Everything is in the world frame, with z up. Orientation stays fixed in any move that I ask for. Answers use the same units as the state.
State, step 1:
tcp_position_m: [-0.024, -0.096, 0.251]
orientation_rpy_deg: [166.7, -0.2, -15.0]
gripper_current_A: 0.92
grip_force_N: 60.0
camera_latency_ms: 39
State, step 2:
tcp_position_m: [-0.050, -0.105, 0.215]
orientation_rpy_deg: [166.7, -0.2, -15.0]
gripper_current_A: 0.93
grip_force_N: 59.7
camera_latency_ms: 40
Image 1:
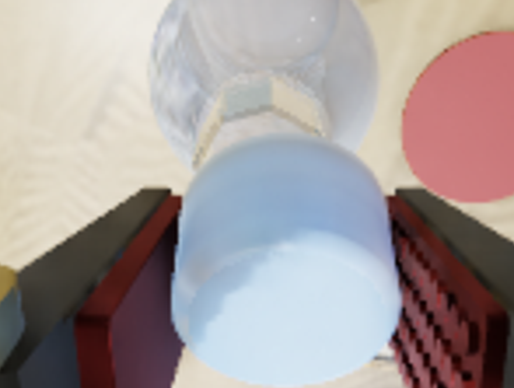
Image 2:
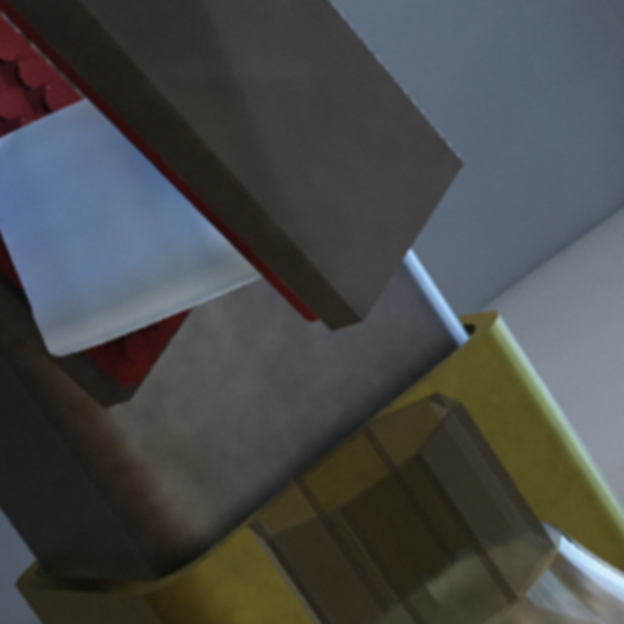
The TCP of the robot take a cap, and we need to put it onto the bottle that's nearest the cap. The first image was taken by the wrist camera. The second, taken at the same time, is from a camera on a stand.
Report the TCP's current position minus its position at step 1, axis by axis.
[-0.026, -0.009, -0.036]

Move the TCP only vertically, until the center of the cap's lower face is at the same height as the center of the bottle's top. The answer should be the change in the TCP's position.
[0.000, 0.000, -0.023]

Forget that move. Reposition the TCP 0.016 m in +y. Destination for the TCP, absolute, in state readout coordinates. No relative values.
[-0.050, -0.089, 0.215]
